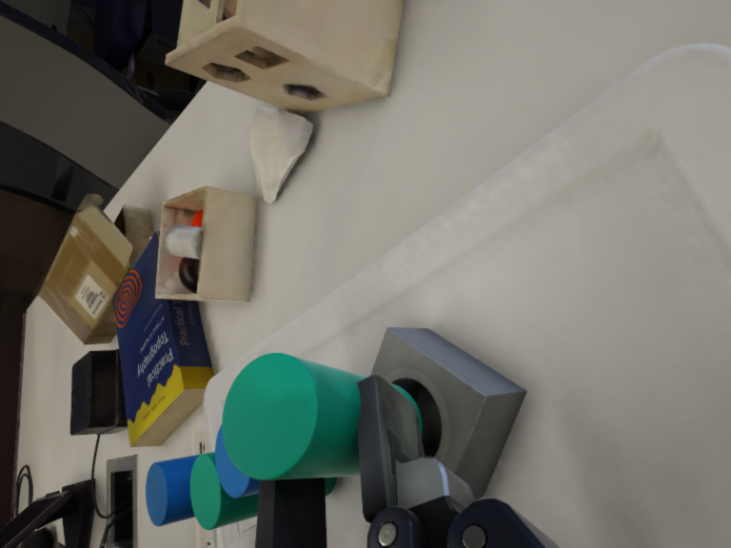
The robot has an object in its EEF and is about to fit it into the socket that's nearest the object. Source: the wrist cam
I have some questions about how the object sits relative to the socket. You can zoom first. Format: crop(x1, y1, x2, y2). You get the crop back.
crop(150, 188, 510, 548)
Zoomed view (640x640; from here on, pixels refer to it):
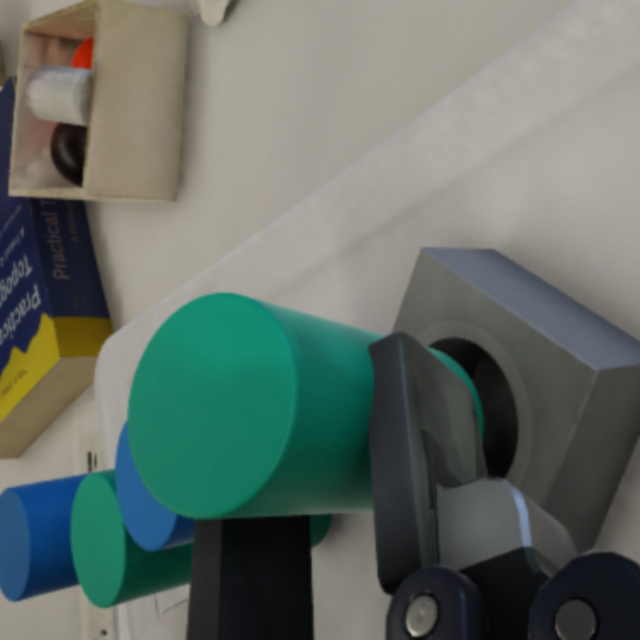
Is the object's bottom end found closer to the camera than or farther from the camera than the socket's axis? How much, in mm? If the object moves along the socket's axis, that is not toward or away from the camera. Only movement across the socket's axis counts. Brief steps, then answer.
Leading end at (413, 425), socket at (456, 416)
Gap along the axis ≈ 11.9 mm
Pushed straight in, it lands at (455, 418)
Its miss has a component of 1.2 px farther from the camera
Scale that way ≈ 3.67 px/mm
Offset = 1.2 / 3.67 = 0.3 mm
So: 0.3 mm farther
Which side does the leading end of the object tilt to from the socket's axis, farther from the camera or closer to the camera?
Farther
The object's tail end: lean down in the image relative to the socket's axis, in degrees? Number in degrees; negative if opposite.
-7
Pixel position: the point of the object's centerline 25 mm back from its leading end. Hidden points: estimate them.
(342, 417)
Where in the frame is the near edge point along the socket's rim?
(516, 407)
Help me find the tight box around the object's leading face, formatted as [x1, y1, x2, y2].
[347, 346, 484, 509]
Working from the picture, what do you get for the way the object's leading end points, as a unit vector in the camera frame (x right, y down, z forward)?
[0.50, 0.31, 0.81]
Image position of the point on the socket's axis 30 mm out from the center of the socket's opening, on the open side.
(340, 435)
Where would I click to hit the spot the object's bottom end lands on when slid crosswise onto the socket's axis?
(414, 423)
